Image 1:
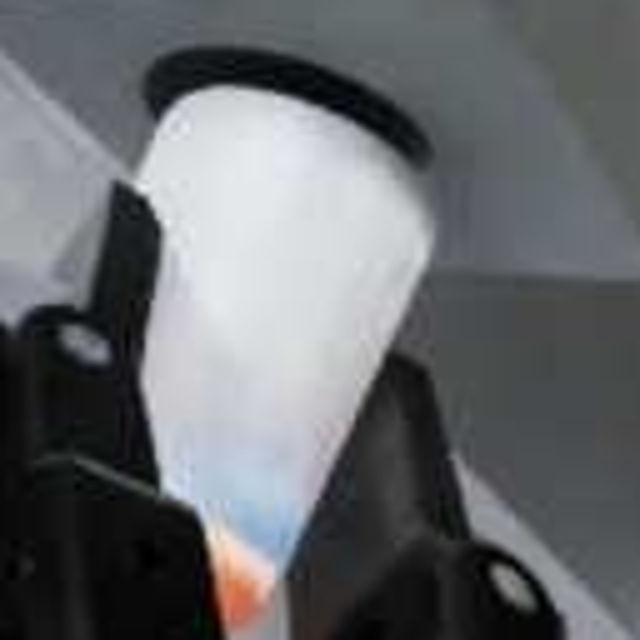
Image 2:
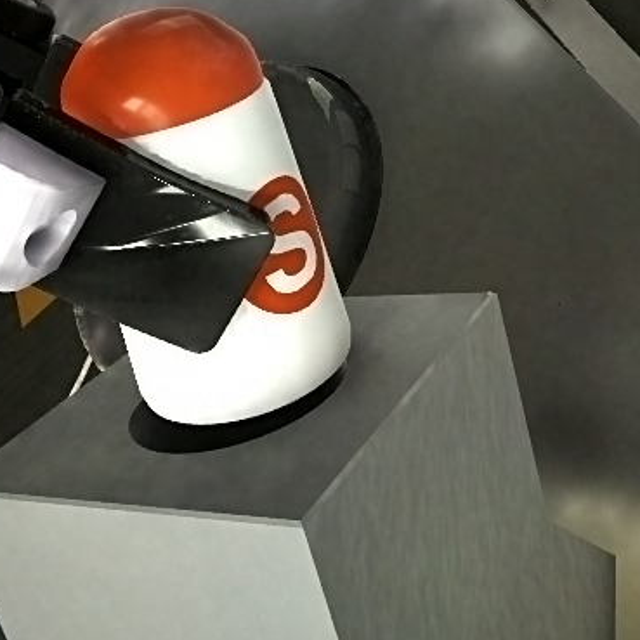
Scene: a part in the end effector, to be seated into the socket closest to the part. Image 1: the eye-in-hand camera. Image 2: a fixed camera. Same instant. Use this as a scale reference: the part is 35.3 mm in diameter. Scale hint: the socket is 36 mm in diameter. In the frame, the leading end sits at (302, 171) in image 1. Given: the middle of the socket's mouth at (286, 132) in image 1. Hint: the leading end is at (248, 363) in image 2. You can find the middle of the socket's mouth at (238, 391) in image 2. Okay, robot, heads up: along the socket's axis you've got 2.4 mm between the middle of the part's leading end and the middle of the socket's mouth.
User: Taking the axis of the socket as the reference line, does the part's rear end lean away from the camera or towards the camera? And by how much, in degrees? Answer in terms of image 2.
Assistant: Towards, 5 deg
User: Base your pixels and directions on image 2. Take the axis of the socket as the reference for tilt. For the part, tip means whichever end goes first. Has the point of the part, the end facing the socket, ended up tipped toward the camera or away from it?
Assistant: Away from it
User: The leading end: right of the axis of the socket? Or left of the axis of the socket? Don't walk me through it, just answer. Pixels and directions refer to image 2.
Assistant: Right
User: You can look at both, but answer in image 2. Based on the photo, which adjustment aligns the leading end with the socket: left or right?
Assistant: Left
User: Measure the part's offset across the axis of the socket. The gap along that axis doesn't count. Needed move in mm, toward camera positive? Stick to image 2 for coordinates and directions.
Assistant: 3.9 mm
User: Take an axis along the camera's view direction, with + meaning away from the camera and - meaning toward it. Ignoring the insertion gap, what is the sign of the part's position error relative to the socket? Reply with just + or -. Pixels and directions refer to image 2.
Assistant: +
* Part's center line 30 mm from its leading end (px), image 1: (204, 394)
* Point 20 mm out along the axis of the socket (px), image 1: (236, 284)
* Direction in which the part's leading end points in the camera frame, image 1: [0.39, -0.83, 0.40]
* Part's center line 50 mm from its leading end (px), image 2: (157, 72)
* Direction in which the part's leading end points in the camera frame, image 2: [0.21, 0.89, 0.40]
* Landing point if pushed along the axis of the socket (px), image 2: (253, 376)
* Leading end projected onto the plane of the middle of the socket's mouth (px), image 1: (307, 153)
